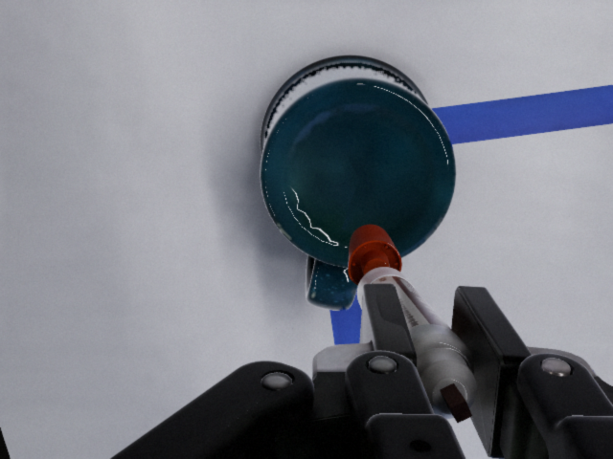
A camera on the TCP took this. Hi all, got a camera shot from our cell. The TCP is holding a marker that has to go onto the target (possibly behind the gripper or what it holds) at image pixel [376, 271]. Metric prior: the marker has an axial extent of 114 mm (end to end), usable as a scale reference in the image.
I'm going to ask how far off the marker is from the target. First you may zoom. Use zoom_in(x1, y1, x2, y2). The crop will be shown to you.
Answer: zoom_in(330, 250, 430, 350)
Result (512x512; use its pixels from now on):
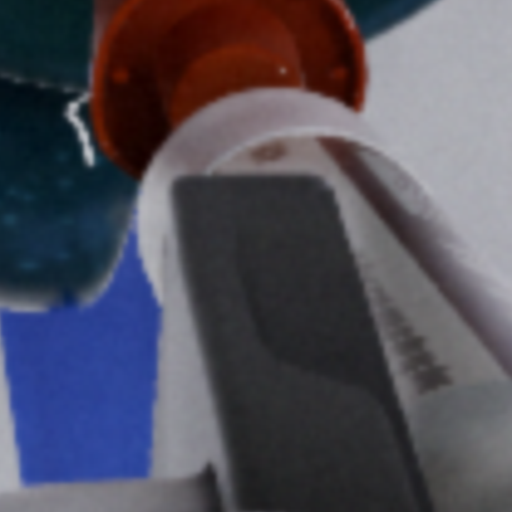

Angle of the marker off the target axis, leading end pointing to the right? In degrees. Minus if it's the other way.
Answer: -4

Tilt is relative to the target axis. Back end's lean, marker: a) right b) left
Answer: a

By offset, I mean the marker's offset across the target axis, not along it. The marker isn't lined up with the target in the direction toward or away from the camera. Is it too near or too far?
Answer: Too far

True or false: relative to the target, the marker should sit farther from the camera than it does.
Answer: False

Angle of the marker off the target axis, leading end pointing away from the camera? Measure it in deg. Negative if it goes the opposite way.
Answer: 12

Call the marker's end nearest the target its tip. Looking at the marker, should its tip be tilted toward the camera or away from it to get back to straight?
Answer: toward

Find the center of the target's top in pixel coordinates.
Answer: [238, 112]

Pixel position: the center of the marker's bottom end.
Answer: [273, 221]

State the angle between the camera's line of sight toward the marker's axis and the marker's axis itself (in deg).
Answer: 13

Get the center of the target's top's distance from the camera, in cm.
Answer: 24.8 cm

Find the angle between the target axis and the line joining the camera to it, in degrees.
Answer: 23

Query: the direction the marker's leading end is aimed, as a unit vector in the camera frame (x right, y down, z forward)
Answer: [-0.02, -0.10, 0.99]

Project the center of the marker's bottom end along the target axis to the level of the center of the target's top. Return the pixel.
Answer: [267, 197]

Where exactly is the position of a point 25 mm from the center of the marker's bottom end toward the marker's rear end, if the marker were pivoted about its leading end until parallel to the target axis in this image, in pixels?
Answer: [317, 390]
